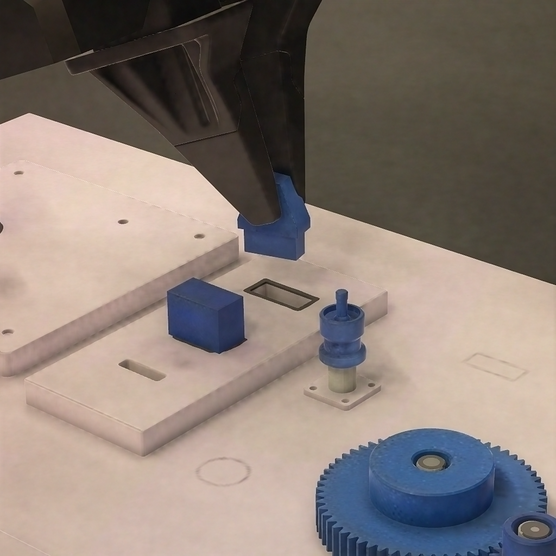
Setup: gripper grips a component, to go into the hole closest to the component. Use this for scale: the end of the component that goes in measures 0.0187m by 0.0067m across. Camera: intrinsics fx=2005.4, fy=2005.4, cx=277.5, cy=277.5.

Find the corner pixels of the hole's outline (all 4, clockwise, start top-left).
(248, 290), (266, 281), (314, 299), (297, 308)
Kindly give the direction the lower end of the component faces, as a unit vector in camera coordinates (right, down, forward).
[0.02, 0.90, 0.43]
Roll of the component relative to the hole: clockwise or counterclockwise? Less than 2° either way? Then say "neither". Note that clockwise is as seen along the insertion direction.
Counterclockwise
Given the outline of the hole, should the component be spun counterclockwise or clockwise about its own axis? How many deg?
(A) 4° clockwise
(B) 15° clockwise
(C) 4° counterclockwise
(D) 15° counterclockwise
B
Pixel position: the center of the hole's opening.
(281, 294)
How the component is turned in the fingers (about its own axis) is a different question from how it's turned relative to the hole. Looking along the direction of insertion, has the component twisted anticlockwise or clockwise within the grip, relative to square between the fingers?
anticlockwise
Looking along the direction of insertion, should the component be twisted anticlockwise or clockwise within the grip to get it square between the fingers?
clockwise
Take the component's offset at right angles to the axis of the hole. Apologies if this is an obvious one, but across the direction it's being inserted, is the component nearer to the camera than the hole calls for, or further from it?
further
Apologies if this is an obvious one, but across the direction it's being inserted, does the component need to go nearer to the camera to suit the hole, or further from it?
nearer
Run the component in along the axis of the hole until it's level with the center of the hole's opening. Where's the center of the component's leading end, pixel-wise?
(275, 292)
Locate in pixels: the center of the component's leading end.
(274, 252)
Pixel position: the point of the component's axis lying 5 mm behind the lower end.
(274, 238)
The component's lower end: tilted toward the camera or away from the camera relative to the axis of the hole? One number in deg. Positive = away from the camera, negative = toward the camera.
-1
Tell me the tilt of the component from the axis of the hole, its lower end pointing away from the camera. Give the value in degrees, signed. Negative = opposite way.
-1
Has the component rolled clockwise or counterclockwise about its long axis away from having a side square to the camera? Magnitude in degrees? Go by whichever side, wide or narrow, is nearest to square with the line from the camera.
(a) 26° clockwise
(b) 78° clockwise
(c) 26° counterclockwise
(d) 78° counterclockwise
a
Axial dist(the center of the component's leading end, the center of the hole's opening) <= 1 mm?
No
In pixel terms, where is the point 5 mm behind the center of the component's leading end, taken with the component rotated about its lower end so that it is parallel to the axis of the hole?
(274, 238)
